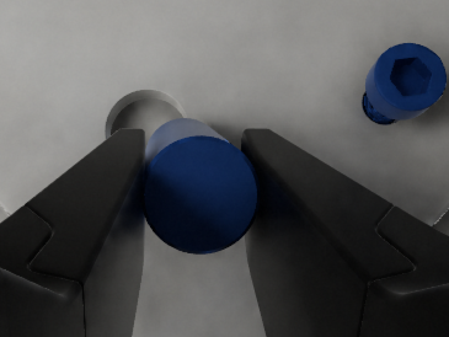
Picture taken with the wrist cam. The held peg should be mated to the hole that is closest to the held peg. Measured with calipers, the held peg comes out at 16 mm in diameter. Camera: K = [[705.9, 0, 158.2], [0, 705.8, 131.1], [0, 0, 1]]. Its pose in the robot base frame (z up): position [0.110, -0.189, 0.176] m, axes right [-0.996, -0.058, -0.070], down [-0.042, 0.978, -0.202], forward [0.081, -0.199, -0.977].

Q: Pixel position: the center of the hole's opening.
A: (146, 129)
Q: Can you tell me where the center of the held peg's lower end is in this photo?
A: (184, 157)
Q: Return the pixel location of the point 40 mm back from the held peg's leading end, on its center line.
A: (196, 185)
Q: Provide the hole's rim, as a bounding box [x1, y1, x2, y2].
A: [105, 90, 187, 170]
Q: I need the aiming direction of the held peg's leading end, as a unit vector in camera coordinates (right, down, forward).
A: [-0.01, -0.07, 1.00]
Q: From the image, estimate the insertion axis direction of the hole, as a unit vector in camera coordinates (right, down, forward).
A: [0.07, 0.20, 0.98]
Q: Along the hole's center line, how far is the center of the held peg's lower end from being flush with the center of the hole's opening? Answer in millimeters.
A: Unclear from nearly end-on: about 0 to 10 mm. A look from the side would help.
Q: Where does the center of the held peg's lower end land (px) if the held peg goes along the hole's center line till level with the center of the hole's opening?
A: (184, 160)
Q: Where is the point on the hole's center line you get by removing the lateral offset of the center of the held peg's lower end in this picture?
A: (144, 125)
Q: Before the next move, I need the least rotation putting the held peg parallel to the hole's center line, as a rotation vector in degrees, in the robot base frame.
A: [15, 5, 0]
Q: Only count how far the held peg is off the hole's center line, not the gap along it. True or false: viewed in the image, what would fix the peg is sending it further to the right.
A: False
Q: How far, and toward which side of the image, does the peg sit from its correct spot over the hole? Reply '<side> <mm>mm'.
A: right 8.0mm
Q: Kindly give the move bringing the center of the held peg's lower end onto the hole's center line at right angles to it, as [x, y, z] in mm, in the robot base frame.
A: [8.4, -6.2, 0.0]
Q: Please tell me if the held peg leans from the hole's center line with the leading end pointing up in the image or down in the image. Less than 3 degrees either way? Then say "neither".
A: Up
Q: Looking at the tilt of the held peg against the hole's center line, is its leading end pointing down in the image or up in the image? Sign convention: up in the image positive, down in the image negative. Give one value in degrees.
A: +16
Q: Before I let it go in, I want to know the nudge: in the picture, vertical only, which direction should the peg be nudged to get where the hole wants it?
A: Up
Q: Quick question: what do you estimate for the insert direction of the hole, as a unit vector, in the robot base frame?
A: [0.00, 0.00, -1.00]
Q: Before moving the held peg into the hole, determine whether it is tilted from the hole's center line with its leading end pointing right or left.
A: Left
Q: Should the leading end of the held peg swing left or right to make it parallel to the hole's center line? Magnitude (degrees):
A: Right, 4 degrees
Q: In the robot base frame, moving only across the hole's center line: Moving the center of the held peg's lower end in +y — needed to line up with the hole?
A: No
